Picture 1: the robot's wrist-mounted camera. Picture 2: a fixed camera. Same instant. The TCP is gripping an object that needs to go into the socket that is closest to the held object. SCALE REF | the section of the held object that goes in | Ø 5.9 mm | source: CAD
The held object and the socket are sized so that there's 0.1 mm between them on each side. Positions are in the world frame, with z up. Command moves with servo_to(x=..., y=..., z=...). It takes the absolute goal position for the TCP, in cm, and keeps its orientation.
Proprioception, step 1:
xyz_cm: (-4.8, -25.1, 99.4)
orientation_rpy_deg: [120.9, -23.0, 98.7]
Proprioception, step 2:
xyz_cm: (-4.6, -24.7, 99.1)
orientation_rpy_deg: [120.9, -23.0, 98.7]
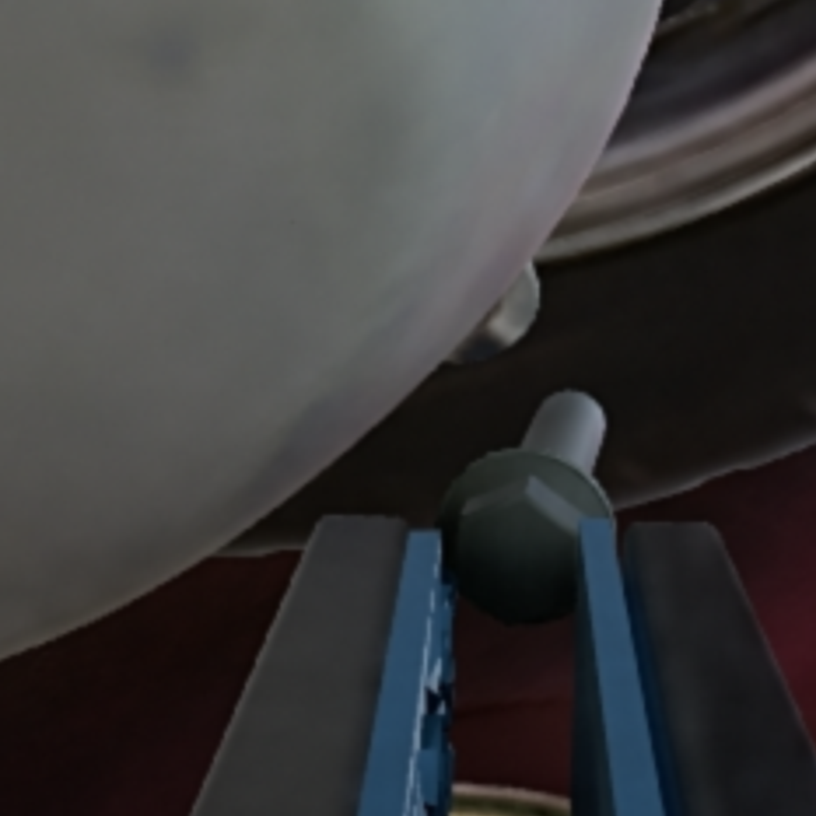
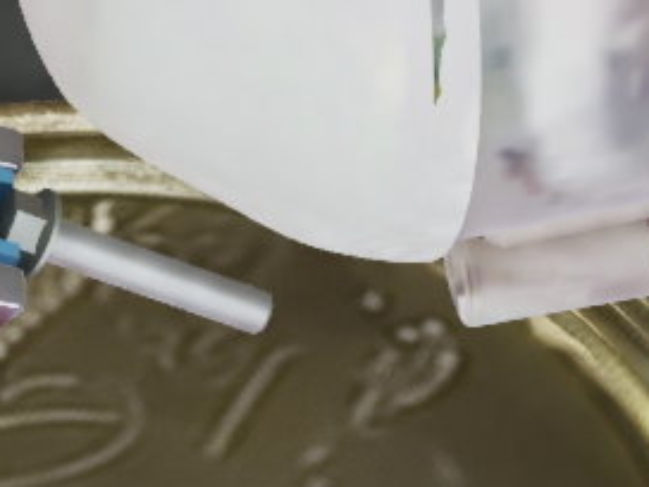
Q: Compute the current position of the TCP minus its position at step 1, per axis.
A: (0.2, 0.4, -0.3)
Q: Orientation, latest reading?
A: [120.9, -23.0, 98.7]
